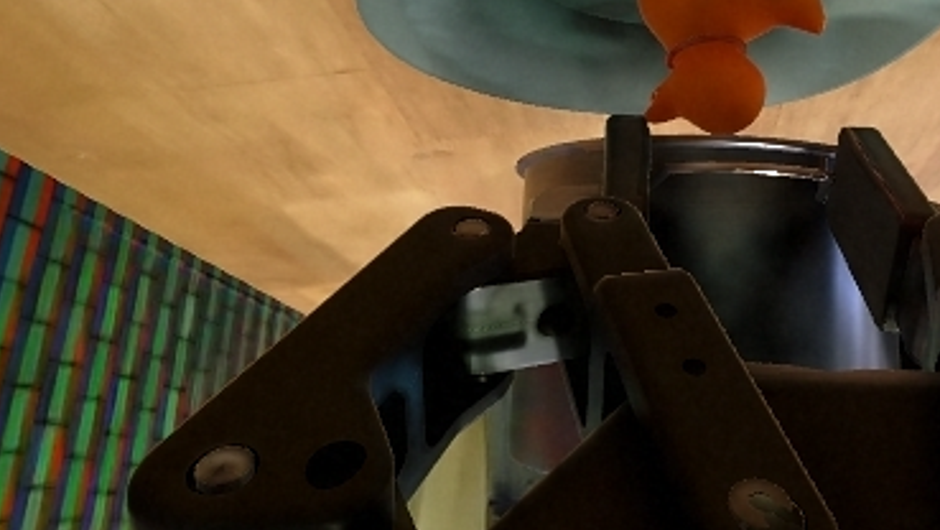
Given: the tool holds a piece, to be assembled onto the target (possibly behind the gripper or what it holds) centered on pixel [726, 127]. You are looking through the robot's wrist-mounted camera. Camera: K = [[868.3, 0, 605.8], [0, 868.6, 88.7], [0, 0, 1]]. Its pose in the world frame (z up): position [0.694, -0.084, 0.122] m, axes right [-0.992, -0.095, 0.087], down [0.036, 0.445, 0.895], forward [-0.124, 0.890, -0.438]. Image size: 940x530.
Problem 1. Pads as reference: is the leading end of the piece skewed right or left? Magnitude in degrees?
0°
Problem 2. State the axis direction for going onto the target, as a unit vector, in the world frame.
[0.00, 0.00, -1.00]
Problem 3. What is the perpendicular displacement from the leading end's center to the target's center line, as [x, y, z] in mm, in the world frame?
[-6.7, -3.3, 0.0]
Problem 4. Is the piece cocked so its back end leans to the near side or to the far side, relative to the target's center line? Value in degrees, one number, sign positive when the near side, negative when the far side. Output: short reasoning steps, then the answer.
If it were straight, the piece would be seen about 70° from end-on
It's seen about 80° from end-on
Its back end leans 80 - 70 = 10° to the far side, so its leading end points to the near side
=> -10
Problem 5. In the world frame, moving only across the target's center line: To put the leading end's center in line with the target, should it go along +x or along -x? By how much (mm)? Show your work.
Move right ≈ 7.4 mm, along [-0.97, -0.26, 0.00]
Move to the far side ≈ -1.4 mm, along [-0.26, 0.97, 0.00]
x: 7.4 × -0.97 + -1.4 × -0.26 = -6.8 mm
=> -x, 6.8 mm
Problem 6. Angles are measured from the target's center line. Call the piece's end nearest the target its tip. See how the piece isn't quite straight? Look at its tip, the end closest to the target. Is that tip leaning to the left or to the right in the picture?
Right
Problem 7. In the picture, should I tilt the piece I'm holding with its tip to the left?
Yes
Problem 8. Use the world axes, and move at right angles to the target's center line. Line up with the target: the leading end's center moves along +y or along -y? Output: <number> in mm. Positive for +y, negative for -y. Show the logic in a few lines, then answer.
Move right ≈ 7.4 mm, along [-0.97, -0.26, 0.00]
Move to the far side ≈ -1.4 mm, along [-0.26, 0.97, 0.00]
y: 7.4 × -0.26 + -1.4 × 0.97 = -3.3 mm
=> -3.3
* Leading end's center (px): [704, 173]
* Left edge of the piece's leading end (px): [519, 170]
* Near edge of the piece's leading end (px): [687, 131]
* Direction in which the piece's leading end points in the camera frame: [0.04, -0.96, 0.27]
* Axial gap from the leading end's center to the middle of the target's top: 10.8 mm
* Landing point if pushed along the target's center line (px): [698, 134]
